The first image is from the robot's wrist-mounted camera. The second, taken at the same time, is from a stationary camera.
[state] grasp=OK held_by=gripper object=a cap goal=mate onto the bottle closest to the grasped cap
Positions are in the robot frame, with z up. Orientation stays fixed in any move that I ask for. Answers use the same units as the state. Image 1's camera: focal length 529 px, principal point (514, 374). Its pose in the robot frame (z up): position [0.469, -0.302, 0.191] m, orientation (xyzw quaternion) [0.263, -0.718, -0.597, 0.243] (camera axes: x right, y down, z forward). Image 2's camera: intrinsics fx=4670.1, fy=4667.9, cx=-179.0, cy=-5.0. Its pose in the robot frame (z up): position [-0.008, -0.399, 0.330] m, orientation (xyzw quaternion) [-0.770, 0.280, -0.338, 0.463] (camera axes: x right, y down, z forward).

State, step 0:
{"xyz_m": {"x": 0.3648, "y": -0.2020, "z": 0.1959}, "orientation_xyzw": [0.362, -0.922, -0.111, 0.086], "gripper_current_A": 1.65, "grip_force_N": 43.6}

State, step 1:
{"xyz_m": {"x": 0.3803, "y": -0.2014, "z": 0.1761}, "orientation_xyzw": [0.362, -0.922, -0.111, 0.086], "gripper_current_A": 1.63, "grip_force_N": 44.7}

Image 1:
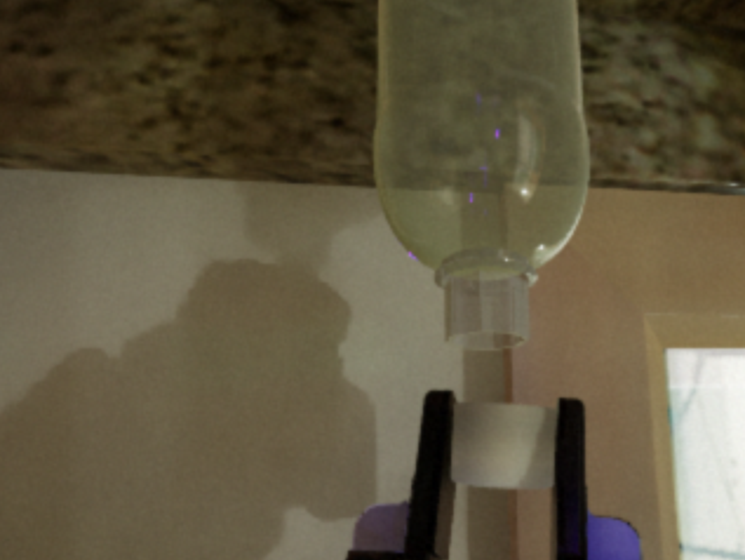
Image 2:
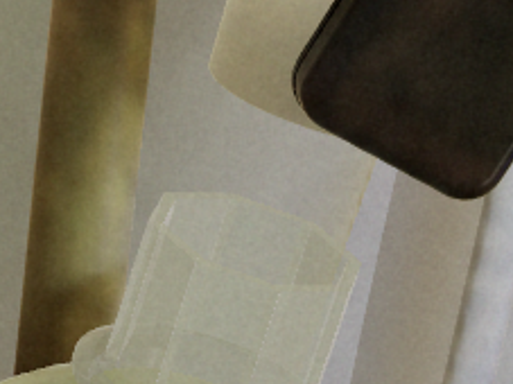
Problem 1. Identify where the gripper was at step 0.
{"x": 0.3648, "y": -0.2020, "z": 0.1959}
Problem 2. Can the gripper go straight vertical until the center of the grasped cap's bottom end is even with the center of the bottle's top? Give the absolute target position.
{"x": 0.3803, "y": -0.2014, "z": 0.1577}
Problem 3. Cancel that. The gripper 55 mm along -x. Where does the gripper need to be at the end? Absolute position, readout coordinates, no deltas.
{"x": 0.3253, "y": -0.2014, "z": 0.1761}
